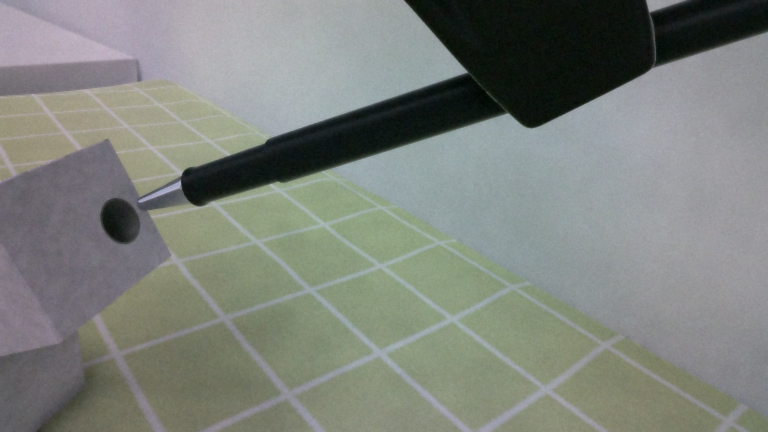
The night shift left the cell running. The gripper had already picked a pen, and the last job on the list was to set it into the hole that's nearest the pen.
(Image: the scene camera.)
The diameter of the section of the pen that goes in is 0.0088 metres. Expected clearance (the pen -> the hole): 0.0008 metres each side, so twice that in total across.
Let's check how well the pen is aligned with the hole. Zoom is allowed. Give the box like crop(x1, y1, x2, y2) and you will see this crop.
crop(10, 90, 250, 330)
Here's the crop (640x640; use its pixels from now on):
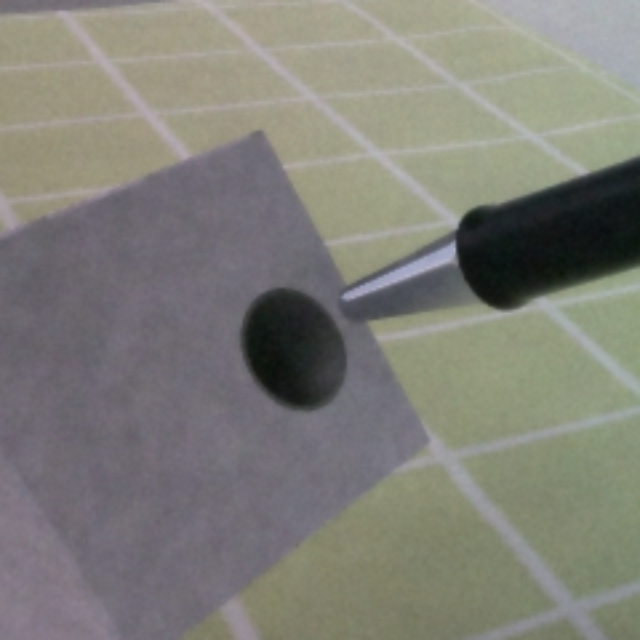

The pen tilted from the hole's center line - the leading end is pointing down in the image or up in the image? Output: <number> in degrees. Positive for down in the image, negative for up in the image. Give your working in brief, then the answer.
Leading end at [350, 305]
20 mm back along its center line: [540, 244]
If it were straight, that would be at [537, 243]
The difference has a component of 1.7 px down in the image
At about 12.79 px/mm, that's 1.7 / 12.79 = 0.1 mm
Its back end leans asin(0.1 / 20) = 0° that way
=> 0

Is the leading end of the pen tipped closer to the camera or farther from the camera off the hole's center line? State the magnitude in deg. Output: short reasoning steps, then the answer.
If it were straight, the pen would be seen about 46° from end-on
It's seen about 47° from end-on
Its back end leans 47 - 46 = 1° farther from the camera, so its leading end points closer to the camera
=> closer, 1 degree

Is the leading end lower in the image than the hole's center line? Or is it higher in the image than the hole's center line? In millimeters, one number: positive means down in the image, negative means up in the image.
-2.2

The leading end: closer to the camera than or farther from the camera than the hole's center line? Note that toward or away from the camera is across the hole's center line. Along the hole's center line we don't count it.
closer

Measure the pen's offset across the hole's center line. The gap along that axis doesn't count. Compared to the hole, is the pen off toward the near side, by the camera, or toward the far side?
Toward the near side, 4.0 mm.
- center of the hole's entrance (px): [295, 349]
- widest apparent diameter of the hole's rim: 116 px
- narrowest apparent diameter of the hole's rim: 90 px
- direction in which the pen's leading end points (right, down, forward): [-0.91, 0.23, 0.36]
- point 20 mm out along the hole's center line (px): [467, 294]
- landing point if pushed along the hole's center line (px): [252, 337]
